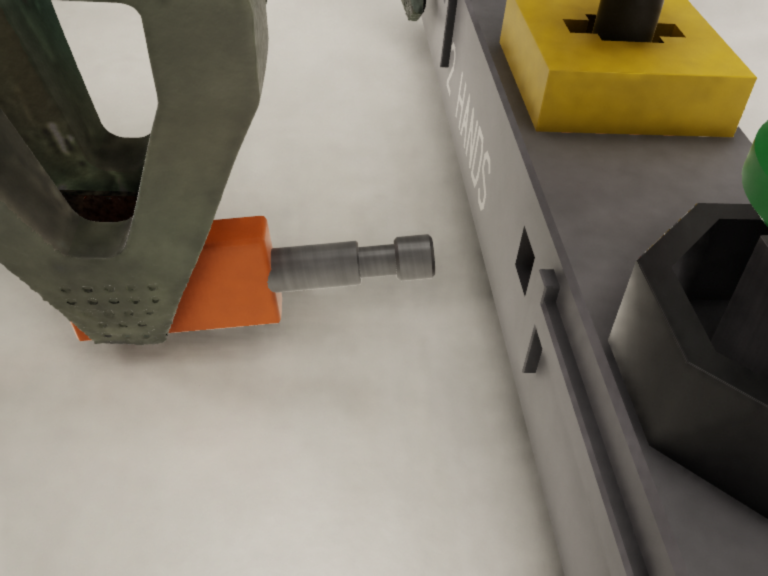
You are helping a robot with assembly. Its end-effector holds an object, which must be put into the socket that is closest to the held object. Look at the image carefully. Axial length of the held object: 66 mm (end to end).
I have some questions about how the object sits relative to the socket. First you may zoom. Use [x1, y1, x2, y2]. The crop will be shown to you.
[260, 30, 680, 450]
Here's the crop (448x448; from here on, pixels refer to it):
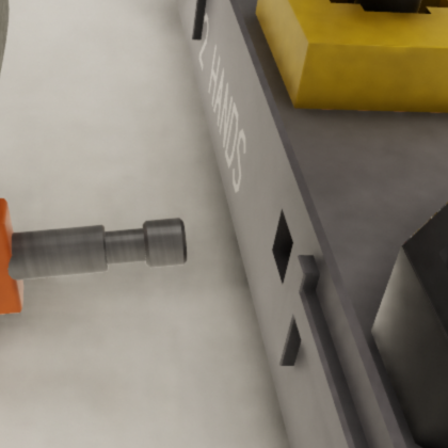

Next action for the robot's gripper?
Tilt the object's back end 6° toward the top of the picture and 5° to the near side, pivoting on its leading end. Shift the object 0.8 mm toward the bottom of the picture and 1.4 mm to the far side. Then push it straight in.
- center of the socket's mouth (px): x=282, y=246
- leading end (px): x=184, y=241
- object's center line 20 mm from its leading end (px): x=65, y=251
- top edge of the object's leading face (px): x=182, y=217
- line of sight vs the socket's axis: 75°
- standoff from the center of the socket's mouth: 17.1 mm
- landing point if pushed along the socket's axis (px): x=284, y=241
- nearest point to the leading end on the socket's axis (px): x=183, y=245
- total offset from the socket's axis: 1.6 mm
